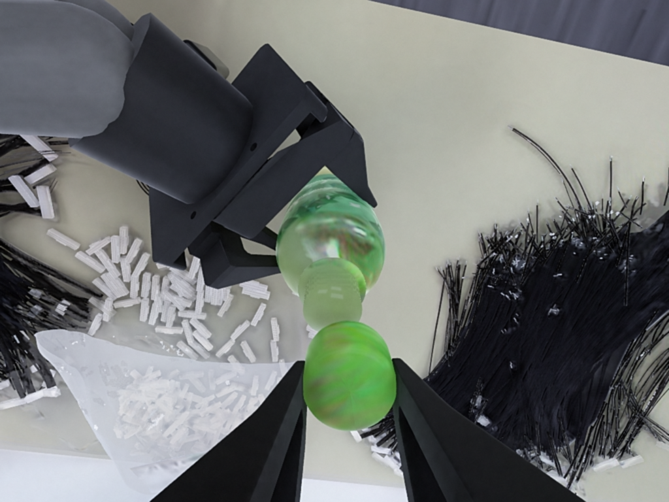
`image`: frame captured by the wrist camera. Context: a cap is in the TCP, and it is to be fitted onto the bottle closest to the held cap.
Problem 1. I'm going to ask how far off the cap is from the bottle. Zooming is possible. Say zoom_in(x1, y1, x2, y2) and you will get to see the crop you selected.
zoom_in(250, 300, 450, 500)
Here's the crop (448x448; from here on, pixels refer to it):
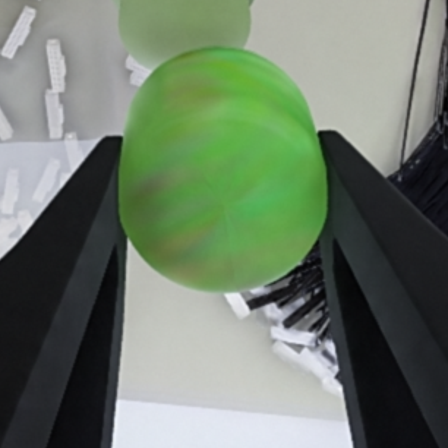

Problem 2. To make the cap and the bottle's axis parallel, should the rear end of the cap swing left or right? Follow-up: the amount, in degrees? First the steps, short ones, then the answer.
Leading end at [218, 131]
10 mm back along its center line: [220, 165]
If it were straight, that would be at [221, 178]
The difference has a component of 0.5 px left
At about 6.75 px/mm, that's 0.5 / 6.75 = 0.1 mm
Its rear end leans asin(0.1 / 10) = 1° that way, so its leading end points right
Final answer: 1° right

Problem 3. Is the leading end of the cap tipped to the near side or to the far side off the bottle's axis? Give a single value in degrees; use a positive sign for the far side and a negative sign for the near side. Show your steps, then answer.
If it were straight, the cap would be seen about 42° from end-on
It's seen about 28° from end-on
Its rear end leans 42 - 28 = 14° to the near side, so its leading end points to the far side
Final answer: 14

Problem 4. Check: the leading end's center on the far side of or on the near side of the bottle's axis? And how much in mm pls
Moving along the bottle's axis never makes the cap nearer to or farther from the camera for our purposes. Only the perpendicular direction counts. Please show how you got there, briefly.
Leading end at [218, 131], bottle at [184, 24]
Gap along the axis ≈ 20.0 mm
Pushed straight on, it lands at [213, 56]
Its miss has a component of 33.2 px to the far side
Scale that way ≈ 4.55 px/mm
Offset = 33.2 / 4.55 = 7.3 mm
Final answer: 7.3 mm to the far side
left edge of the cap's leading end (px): [125, 135]
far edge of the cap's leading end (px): [221, 216]
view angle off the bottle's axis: 34°
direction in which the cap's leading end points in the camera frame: [0.01, -0.18, 0.98]
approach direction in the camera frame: [-0.01, -0.40, 0.92]
